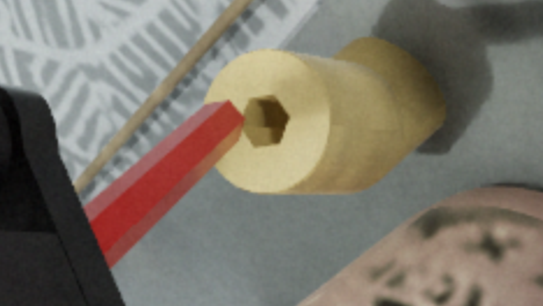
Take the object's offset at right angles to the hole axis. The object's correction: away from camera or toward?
Toward the camera.
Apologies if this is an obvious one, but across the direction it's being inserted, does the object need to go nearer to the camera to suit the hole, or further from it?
nearer
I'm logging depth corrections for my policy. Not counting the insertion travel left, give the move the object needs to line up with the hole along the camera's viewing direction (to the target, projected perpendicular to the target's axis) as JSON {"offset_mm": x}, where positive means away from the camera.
{"offset_mm": -1.8}
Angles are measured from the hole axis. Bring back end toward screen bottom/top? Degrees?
Toward screen top, 14°
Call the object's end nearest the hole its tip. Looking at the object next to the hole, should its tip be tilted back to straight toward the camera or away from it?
Its tip should be tilted back toward the camera.
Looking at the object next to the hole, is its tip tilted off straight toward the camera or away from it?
Its tip is tilted off away from the camera.
